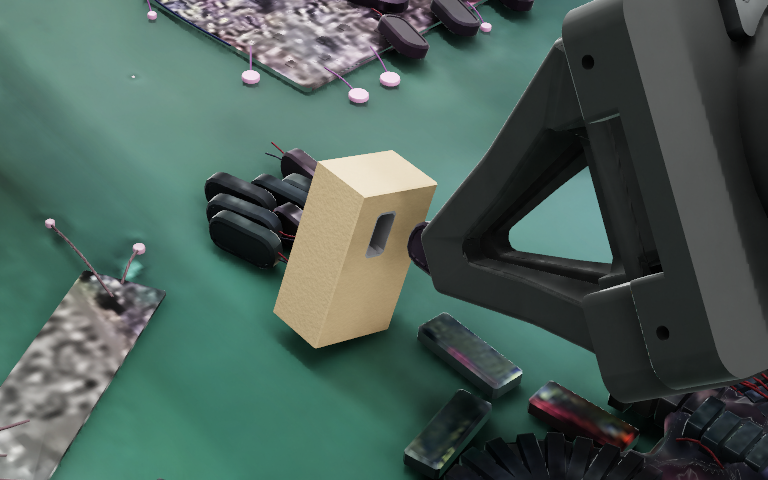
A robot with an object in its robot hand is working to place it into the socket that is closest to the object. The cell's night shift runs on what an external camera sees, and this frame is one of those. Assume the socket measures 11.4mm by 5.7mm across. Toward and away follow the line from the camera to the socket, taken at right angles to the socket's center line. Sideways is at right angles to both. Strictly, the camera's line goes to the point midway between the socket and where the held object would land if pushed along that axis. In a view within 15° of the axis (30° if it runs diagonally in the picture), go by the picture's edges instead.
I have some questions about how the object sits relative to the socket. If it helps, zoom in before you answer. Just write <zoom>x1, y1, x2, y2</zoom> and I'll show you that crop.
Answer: <zoom>290, 120, 450, 280</zoom>
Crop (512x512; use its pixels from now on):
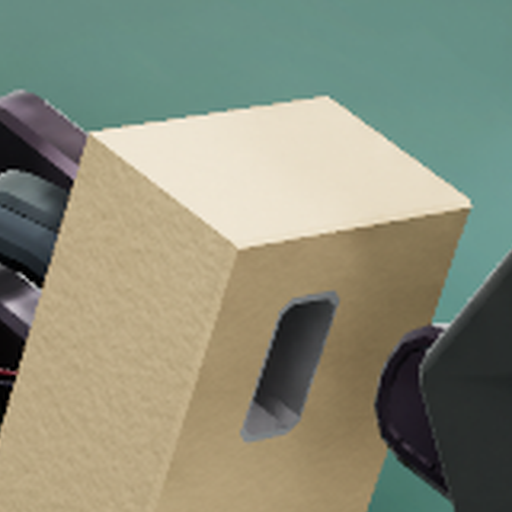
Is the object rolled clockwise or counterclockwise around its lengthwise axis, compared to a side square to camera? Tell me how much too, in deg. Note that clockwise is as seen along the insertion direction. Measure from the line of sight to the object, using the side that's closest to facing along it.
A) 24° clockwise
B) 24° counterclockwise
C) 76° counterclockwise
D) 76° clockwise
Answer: B
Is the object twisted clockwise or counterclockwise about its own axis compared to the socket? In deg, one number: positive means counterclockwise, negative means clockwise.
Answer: -8
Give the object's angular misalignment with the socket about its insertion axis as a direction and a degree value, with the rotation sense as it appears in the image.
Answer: clockwise 8 deg
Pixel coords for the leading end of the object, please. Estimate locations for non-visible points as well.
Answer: [399, 364]
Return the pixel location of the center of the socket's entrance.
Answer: [289, 366]
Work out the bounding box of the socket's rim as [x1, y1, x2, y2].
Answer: [241, 295, 338, 437]
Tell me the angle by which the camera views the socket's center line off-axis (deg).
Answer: 56°
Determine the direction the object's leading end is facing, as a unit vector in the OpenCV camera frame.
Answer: [-0.66, -0.51, 0.55]
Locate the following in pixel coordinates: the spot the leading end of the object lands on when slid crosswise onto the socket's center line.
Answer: [367, 427]
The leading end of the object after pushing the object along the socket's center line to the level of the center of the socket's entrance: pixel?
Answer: [321, 304]
